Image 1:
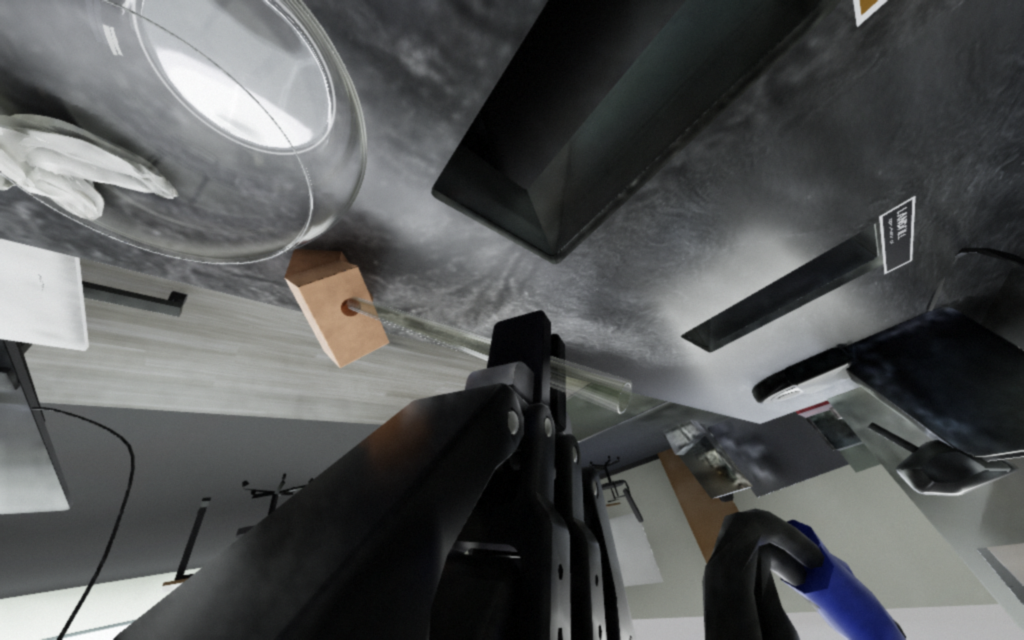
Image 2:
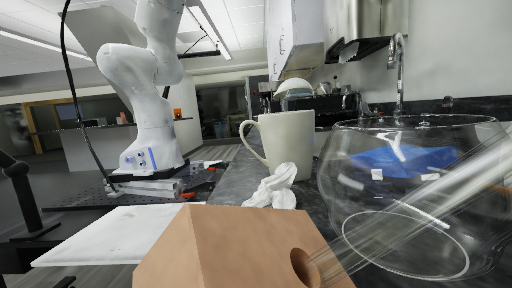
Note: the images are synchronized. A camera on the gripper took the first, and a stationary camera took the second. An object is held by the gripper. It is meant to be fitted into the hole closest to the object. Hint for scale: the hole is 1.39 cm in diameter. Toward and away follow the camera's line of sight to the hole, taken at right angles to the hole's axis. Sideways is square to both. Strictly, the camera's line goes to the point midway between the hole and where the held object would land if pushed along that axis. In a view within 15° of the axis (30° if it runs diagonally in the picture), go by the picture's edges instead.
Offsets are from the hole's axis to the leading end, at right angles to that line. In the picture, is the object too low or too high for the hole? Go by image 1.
It's too high in the picture.
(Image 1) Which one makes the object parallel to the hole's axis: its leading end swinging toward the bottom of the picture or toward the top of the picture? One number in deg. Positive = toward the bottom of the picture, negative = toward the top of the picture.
-4.1
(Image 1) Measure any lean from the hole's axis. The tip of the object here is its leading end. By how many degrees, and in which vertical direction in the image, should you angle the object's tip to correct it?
4.1° up
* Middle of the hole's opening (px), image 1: (351, 307)
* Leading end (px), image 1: (353, 303)
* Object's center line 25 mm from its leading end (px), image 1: (367, 308)
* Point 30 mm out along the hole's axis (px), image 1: (366, 316)
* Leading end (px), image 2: (314, 272)
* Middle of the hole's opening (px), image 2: (305, 267)
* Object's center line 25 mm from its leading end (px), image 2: (375, 235)
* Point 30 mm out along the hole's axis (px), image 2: (373, 216)
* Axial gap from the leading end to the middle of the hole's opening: 0.9 mm
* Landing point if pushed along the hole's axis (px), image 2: (313, 274)
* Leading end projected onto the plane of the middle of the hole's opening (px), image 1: (353, 303)
